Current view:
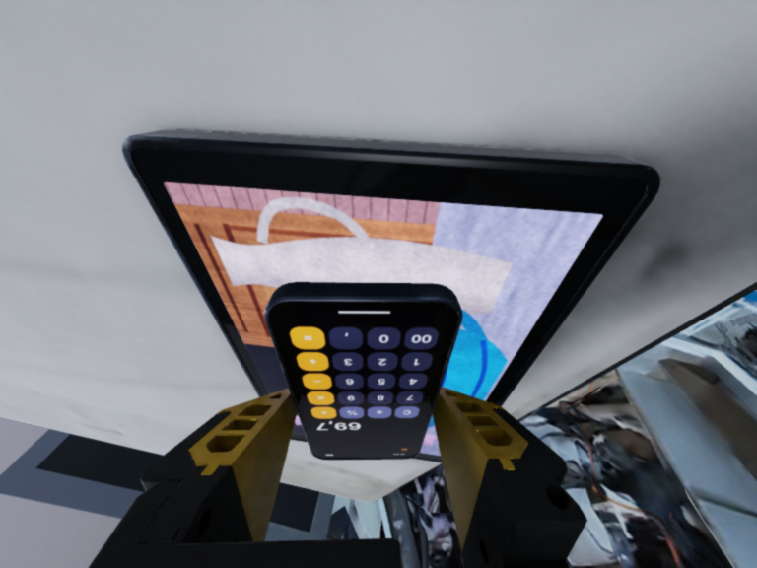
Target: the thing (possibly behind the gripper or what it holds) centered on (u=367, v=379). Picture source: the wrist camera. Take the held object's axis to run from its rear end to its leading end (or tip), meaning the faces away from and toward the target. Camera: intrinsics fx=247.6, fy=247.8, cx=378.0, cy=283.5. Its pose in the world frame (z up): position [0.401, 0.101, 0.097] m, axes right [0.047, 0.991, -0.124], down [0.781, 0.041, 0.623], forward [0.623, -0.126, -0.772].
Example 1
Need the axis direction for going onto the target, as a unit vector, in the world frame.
[0.00, 0.00, -1.00]
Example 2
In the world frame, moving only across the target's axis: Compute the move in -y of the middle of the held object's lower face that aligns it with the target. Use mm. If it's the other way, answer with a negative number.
1.4
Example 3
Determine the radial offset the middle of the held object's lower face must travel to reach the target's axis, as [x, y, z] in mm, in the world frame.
[9.4, -1.4, 0.0]
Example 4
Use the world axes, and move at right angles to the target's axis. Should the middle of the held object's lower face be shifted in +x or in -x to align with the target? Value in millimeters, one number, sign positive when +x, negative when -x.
9.4
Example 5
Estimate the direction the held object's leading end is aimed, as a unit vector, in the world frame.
[0.03, -0.14, -0.99]
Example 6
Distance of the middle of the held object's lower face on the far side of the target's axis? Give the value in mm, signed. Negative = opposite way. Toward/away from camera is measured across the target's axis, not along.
-9.5
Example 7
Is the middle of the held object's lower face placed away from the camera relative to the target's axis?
No
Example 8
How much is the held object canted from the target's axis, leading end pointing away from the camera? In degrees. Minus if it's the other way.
3
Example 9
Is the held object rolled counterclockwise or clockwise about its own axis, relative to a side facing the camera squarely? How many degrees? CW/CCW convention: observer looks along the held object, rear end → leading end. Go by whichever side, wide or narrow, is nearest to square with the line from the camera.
1° counterclockwise
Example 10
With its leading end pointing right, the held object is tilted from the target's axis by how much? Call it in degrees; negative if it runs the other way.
-8
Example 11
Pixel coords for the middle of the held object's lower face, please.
(366, 388)
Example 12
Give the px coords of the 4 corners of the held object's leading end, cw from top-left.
(266, 279), (461, 281), (416, 442), (316, 443)
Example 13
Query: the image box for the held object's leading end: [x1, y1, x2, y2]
[266, 279, 461, 443]
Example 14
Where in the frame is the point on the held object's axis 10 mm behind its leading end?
(365, 405)
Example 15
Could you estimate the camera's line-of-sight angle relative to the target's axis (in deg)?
61
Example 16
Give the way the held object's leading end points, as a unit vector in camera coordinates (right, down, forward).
[-0.02, -0.60, 0.80]
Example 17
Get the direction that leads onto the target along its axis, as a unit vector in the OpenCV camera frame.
[0.12, -0.62, 0.77]
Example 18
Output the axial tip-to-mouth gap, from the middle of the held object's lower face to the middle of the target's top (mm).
10.9
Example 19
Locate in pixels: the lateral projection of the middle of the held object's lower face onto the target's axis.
(364, 396)
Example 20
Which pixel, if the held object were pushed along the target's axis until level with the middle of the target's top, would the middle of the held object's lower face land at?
(369, 370)
